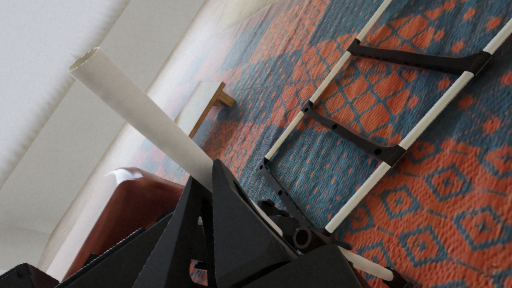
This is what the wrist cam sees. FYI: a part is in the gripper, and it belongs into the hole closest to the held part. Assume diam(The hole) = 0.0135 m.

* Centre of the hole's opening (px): (302, 237)
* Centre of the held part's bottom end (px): (274, 235)
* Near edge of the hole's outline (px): (308, 239)
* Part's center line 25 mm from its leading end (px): (263, 224)
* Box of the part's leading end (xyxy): [267, 227, 282, 243]
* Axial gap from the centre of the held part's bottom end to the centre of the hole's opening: 26 mm
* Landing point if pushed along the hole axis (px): (294, 242)
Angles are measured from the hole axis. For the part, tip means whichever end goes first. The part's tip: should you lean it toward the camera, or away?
toward
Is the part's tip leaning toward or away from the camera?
It's leaning away from the camera.
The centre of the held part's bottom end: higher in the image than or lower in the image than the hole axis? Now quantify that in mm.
7 mm lower
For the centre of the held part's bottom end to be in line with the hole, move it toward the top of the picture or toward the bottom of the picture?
Up
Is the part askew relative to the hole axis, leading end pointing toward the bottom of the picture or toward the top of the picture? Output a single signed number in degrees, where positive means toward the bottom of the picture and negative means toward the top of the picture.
10
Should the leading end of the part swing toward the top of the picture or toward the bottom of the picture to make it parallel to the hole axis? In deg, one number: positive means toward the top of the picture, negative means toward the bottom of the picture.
10
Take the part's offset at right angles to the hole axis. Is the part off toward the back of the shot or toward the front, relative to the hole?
Toward the back
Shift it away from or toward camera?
Toward
